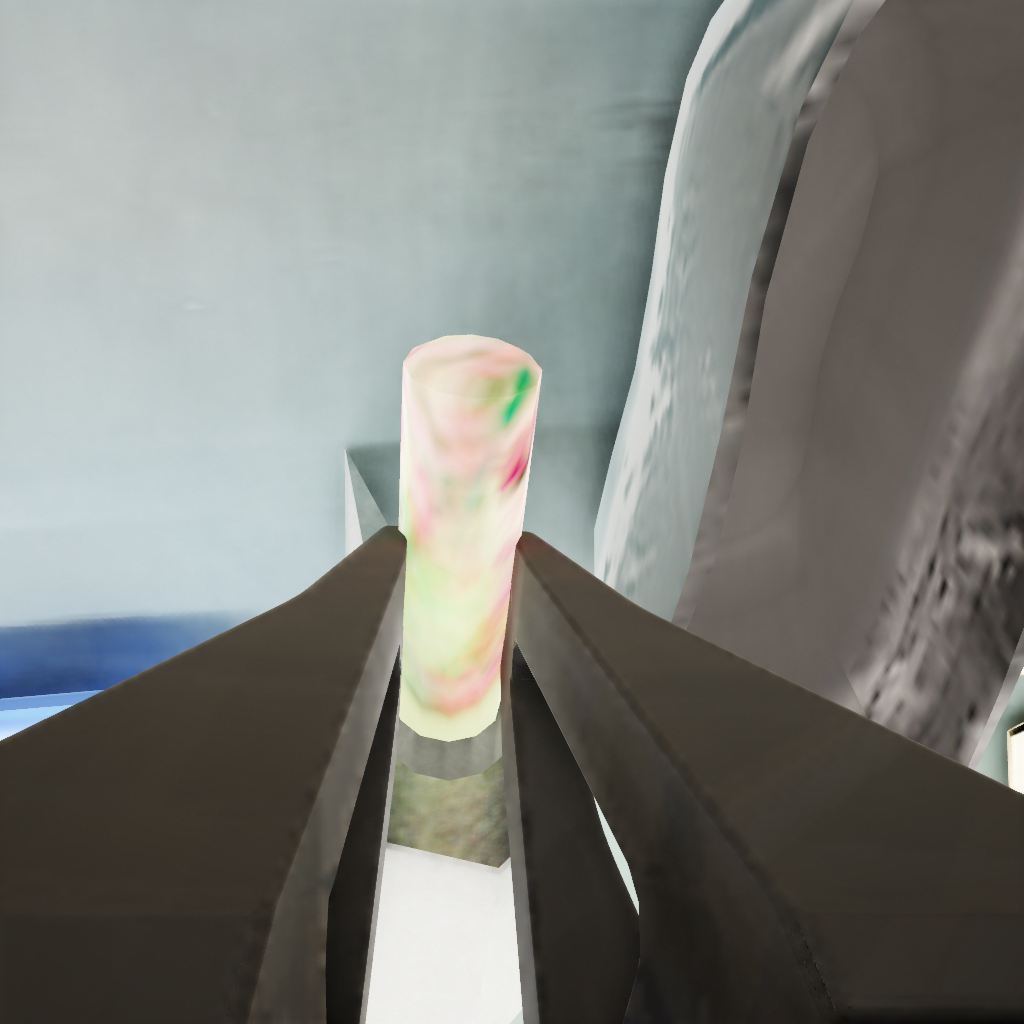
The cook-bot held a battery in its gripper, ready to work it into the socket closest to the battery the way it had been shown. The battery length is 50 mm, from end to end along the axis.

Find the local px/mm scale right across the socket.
7.7

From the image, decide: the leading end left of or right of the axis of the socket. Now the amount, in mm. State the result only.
0.3 mm left

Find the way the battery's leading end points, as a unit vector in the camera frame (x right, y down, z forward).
[-0.10, 0.82, 0.57]

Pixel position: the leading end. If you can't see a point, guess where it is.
[447, 704]

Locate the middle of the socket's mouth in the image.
[447, 728]

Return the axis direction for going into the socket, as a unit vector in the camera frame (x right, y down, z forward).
[-0.10, 0.82, 0.56]

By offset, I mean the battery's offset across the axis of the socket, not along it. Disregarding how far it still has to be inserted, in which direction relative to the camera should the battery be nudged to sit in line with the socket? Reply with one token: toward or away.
toward

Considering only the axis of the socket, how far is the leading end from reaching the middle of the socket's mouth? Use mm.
1.1 mm

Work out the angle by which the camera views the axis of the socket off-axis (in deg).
41
